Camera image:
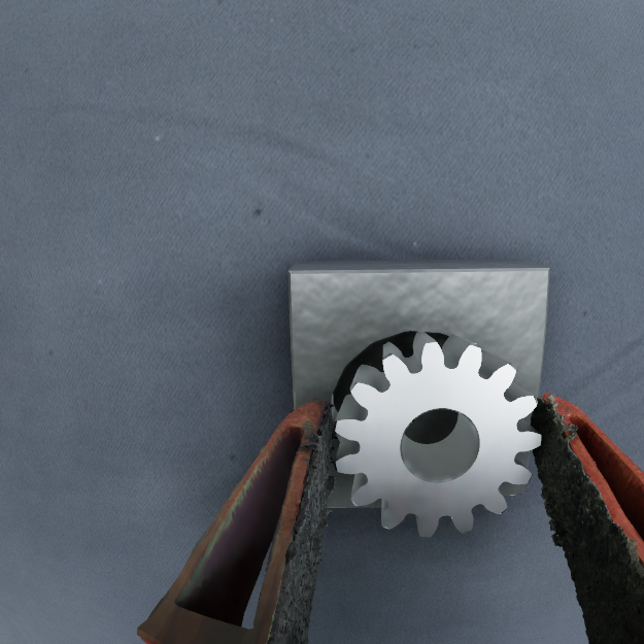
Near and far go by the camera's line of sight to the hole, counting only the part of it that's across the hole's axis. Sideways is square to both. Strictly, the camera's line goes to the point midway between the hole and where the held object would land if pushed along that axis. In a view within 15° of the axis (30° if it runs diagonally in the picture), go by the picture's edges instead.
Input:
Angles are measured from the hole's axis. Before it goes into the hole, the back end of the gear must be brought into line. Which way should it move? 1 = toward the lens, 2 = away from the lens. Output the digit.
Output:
2
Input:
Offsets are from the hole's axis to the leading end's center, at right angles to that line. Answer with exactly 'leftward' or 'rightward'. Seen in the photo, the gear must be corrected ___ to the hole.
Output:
leftward
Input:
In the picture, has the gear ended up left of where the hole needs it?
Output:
No
